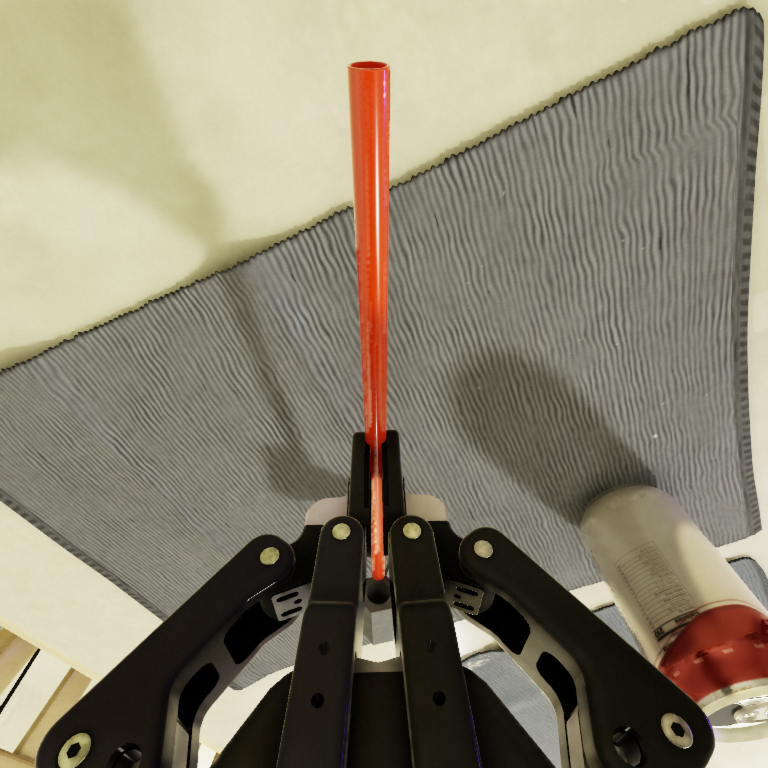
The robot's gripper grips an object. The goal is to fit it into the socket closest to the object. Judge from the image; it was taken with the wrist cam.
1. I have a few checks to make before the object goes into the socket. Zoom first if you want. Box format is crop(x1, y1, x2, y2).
crop(320, 530, 430, 640)
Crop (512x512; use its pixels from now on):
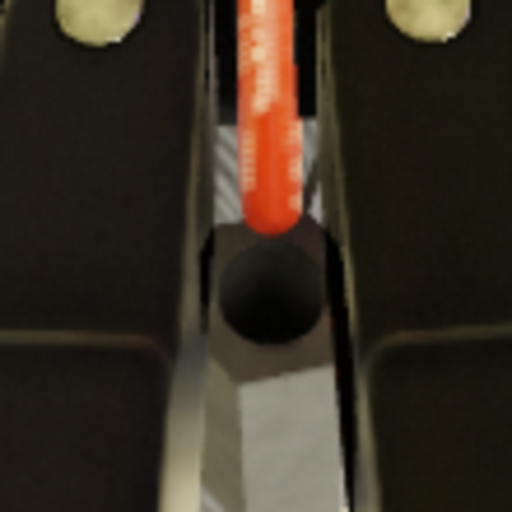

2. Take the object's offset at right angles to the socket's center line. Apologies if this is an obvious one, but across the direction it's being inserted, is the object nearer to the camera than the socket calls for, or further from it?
further

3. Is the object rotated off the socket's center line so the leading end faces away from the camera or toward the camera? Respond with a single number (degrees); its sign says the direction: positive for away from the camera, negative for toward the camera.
15

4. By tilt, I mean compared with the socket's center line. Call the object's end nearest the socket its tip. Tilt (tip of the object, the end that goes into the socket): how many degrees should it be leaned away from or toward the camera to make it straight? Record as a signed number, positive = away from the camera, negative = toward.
-15°

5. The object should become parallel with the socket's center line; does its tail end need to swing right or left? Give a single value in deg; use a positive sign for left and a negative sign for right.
0

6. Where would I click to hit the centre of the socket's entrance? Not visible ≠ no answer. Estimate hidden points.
(272, 292)

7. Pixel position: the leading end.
(271, 203)

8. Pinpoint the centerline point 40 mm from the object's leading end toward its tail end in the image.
(268, 59)

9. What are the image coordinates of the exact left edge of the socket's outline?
(217, 295)

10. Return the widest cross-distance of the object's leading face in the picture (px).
64 px

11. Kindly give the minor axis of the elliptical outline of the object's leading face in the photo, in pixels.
61 px

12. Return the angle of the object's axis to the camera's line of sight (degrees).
20°

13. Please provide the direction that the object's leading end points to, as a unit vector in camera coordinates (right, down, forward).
[0.00, 0.70, 0.72]

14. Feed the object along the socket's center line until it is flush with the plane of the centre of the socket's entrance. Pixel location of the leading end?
(271, 220)
